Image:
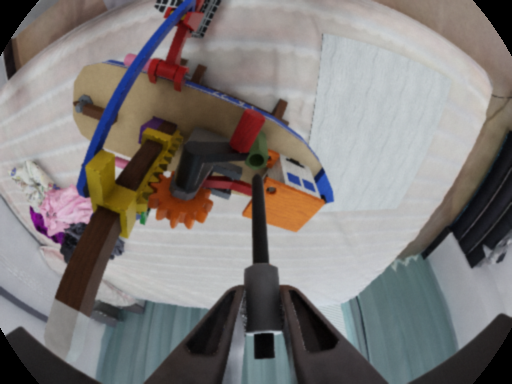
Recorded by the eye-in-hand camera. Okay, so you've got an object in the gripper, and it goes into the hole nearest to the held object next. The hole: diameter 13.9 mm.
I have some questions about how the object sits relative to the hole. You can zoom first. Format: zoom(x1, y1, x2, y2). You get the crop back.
zoom(190, 120, 290, 220)
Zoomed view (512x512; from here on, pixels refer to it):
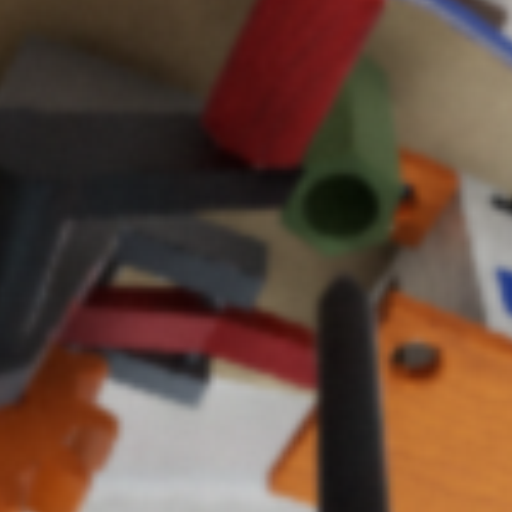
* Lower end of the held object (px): (344, 282)
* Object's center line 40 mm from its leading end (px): (352, 475)
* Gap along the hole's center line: 29 mm
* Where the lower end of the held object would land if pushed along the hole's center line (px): (339, 185)
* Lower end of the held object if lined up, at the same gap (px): (344, 305)
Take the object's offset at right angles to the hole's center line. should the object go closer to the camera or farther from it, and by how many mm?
farther from the camera, 5 mm
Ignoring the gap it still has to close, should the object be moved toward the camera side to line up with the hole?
No
